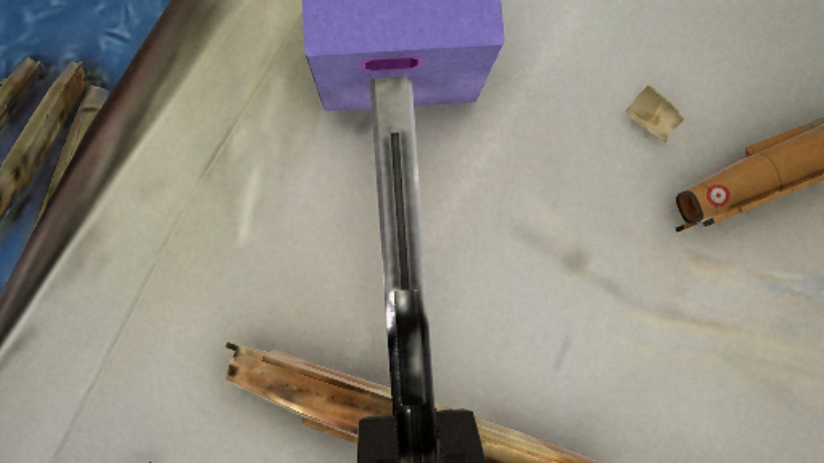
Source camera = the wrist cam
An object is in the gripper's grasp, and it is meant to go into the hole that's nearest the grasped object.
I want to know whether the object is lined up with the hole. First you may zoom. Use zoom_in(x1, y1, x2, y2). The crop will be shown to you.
zoom_in(290, 20, 500, 230)
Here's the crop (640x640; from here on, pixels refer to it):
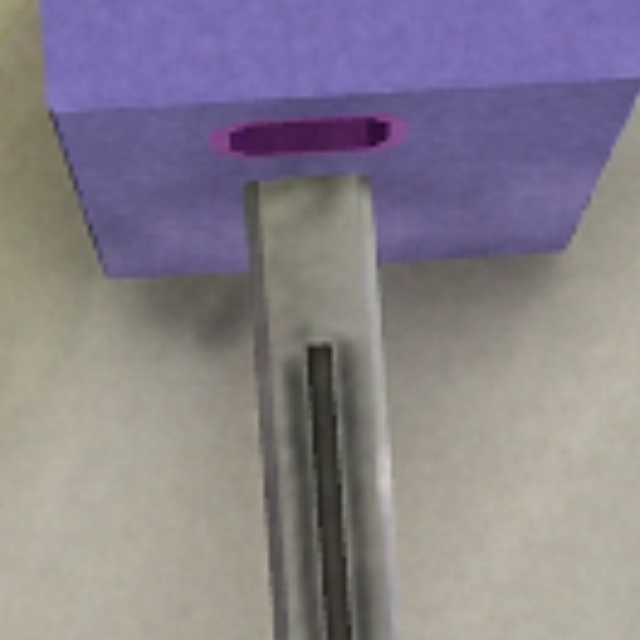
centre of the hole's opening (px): (309, 136)
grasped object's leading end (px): (306, 184)
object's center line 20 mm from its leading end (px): (323, 436)
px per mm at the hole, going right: 12.5
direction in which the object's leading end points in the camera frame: [-0.07, -1.00, 0.03]
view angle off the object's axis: 76°
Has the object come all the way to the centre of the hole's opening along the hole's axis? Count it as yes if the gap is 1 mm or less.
no
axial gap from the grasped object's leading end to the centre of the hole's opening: 4 mm
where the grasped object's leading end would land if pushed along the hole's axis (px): (302, 129)
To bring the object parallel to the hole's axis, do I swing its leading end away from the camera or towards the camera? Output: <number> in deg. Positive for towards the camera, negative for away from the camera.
-3
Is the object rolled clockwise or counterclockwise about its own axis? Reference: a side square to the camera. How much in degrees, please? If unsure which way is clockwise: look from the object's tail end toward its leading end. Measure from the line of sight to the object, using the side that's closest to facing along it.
clockwise, 2°
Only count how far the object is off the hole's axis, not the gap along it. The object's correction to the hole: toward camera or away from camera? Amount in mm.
Away from camera, 2 mm.
